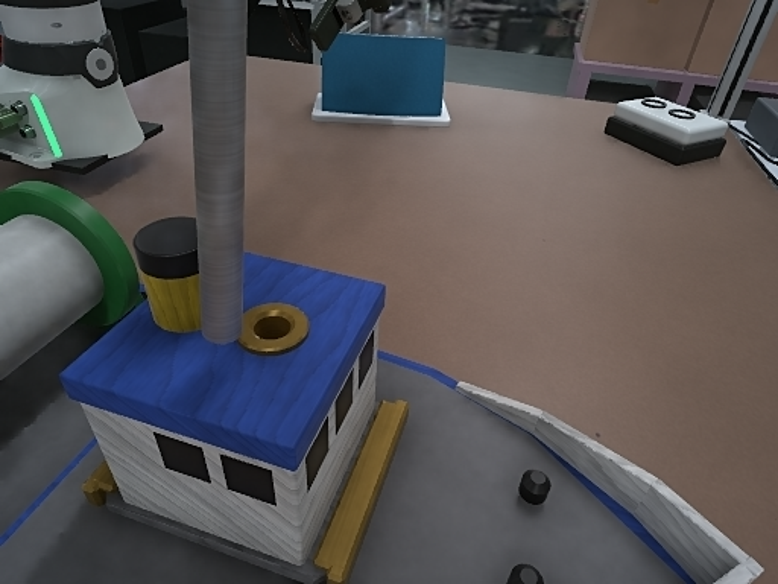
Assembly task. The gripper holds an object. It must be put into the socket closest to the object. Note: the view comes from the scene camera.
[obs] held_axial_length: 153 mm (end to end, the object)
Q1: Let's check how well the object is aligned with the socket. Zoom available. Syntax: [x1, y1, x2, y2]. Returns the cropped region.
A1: [120, 250, 340, 470]
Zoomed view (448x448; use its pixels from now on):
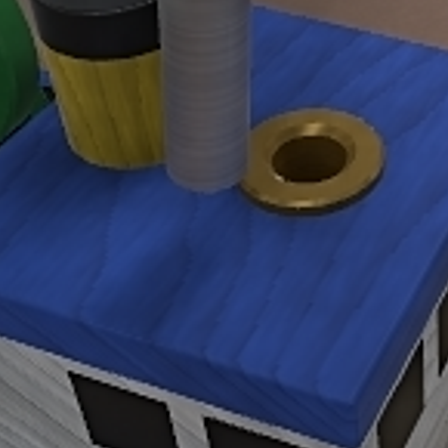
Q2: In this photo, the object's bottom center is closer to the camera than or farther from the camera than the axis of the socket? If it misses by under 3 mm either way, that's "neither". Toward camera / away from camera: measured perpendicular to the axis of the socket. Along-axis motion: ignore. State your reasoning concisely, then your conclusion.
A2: Bottom at x=208, y=178, socket at x=309, y=152
Gap along the axis ≈ 5.9 mm
Pushed straight in, it lands at x=216, y=220
Its miss has a component of 52.5 px closer to the camera
Scale that way ≈ 6.08 px/mm
Offset = 52.5 / 6.08 = 8.6 mm
=> closer
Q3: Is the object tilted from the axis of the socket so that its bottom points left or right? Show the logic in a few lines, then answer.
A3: Bottom at x=208, y=178
10 mm back along its center line: x=207, y=100
If it were straight, that would be at x=193, y=100
The difference has a component of 13.2 px right
At about 10.94 px/mm, that's 13.2 / 10.94 = 1.2 mm
Its top leans asin(1.2 / 10) = 7° that way, so its bottom points left
=> left
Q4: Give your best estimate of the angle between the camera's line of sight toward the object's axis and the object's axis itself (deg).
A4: 49
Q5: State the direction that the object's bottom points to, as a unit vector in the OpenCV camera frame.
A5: [-0.17, 0.80, 0.57]
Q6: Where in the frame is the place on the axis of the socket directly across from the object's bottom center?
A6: x=304, y=111
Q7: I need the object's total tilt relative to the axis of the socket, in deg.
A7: 7
